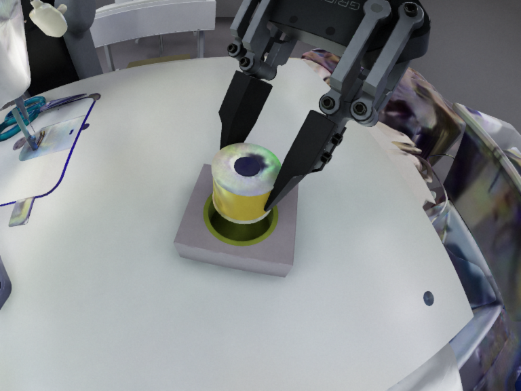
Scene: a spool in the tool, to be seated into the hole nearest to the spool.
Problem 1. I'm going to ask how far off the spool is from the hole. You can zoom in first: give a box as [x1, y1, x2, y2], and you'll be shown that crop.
[170, 160, 290, 280]
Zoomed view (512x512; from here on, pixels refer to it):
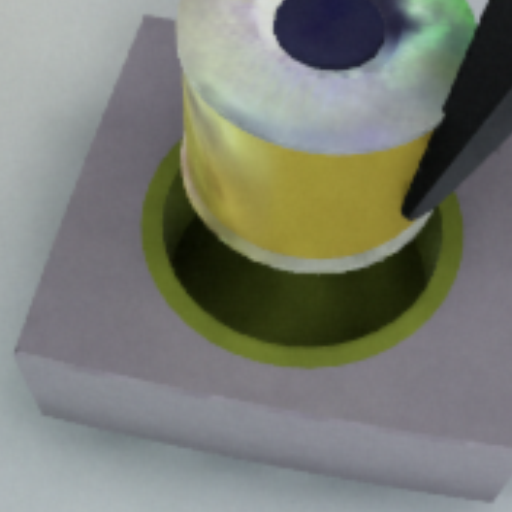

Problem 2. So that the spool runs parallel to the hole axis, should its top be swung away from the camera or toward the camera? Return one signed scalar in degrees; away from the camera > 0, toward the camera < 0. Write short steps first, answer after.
Bottom at (311, 161)
20 mm back along its center line: (323, 68)
If it were straight, that would be at (320, 69)
The difference has a component of 1.3 px away from the camera
At about 5.83 px/mm, that's 1.3 / 5.83 = 0.2 mm
Its top leans asin(0.2 / 20) = 1° that way, so its bottom points toward the camera
Answer: -1

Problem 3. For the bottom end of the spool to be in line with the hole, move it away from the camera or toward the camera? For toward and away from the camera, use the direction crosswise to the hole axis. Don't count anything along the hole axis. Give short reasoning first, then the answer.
Bottom at (311, 161), hole at (303, 220)
Gap along the axis ≈ 8.5 mm
Pushed straight in, it lands at (308, 194)
Its miss has a component of 25.7 px away from the camera
Scale that way ≈ 5.57 px/mm
Offset = 25.7 / 5.57 = 4.6 mm
Answer: Toward

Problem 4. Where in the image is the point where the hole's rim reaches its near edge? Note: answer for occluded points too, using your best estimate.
(292, 347)

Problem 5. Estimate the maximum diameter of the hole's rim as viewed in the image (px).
280

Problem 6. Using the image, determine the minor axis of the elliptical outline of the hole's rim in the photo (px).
235

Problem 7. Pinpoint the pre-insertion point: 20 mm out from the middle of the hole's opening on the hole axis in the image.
(310, 138)

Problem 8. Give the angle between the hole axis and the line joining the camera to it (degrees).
33

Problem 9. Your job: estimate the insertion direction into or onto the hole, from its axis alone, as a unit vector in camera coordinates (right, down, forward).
[-0.11, 0.60, 0.79]

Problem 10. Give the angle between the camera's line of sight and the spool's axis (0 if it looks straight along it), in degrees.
37
